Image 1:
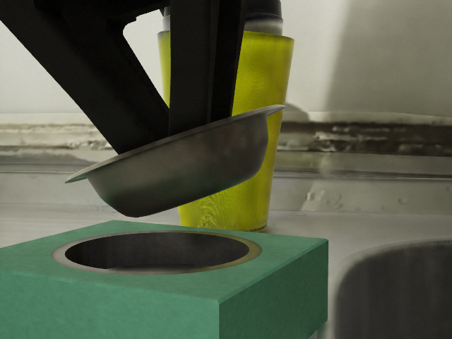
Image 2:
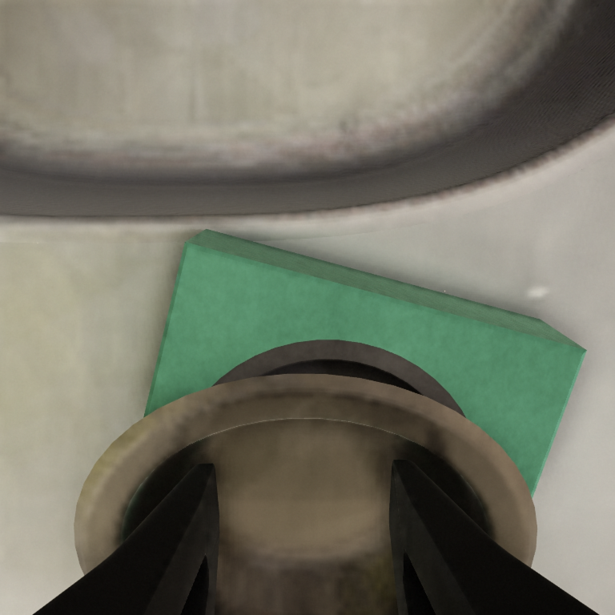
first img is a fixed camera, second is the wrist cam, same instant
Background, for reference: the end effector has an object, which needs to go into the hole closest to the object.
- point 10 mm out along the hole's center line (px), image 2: (327, 517)

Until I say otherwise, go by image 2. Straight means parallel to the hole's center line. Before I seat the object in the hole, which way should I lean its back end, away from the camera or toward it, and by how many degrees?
Toward the camera, by 19 degrees.

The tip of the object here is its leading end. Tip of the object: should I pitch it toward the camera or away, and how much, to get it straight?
Away, 19°
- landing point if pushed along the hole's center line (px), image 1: (195, 247)
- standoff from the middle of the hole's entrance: 15 mm
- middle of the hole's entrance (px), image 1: (158, 249)
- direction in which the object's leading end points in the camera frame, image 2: [0.00, -0.52, 0.86]

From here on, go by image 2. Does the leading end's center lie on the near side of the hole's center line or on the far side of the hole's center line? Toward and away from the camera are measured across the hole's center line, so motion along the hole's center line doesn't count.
near side
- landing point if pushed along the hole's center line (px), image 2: (306, 442)
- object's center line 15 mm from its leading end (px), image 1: (179, 150)
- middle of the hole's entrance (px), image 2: (326, 491)
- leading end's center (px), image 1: (195, 197)
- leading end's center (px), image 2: (306, 476)
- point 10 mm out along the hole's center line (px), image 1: (158, 216)

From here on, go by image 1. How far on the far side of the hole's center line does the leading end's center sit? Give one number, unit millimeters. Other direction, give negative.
1

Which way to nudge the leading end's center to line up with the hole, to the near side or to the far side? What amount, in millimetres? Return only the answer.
near side, 1 mm

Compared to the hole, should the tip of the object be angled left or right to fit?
Left.

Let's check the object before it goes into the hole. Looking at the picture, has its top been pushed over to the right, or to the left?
Left
